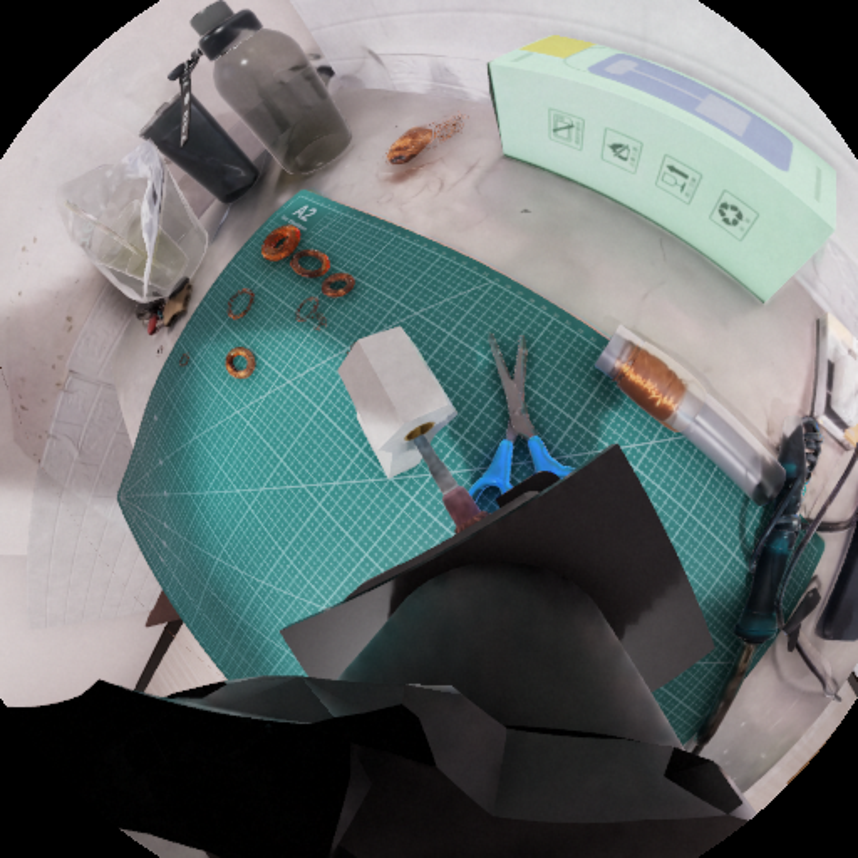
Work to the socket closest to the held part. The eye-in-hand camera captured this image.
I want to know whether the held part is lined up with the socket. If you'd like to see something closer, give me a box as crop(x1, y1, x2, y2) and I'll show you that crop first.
crop(330, 380, 500, 550)
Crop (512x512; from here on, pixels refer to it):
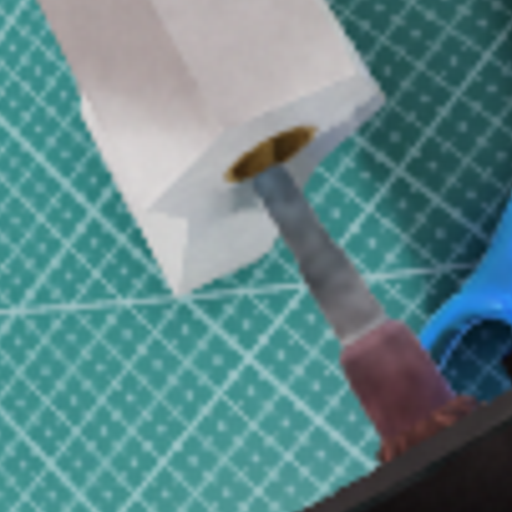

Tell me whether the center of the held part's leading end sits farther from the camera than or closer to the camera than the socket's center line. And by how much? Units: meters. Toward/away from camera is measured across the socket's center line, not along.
Unclear from this view: probably between 0.0050 m closer and 0.0070 m farther. I'd look again from closer, or from another side.

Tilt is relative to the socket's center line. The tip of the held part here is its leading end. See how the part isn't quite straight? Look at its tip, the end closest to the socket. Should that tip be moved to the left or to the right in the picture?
Right

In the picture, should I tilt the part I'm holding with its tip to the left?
No

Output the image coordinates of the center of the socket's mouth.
[270, 154]

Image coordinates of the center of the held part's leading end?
[265, 171]

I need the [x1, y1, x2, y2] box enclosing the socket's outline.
[231, 129, 309, 178]

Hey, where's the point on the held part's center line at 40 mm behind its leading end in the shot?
[399, 386]

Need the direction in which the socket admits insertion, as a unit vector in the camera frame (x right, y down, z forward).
[-0.48, -0.83, 0.28]

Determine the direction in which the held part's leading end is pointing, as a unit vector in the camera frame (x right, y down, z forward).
[-0.52, -0.84, 0.15]

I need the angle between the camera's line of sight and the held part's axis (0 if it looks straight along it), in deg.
81.6°

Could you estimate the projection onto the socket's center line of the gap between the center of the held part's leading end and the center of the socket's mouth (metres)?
0.0019 m
